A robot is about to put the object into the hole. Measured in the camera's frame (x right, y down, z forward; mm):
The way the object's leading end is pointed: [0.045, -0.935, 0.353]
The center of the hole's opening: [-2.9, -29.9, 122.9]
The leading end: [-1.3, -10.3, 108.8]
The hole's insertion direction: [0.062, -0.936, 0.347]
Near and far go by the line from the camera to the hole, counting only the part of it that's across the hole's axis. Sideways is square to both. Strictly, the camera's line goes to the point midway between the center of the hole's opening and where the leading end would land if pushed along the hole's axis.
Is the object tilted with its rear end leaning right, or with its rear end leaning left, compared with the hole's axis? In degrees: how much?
Right, 1.0°
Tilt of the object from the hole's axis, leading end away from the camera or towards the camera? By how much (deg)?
Away, 0.4°
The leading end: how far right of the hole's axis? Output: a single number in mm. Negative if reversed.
2.7
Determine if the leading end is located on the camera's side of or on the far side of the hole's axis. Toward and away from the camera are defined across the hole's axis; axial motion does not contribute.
Camera's side
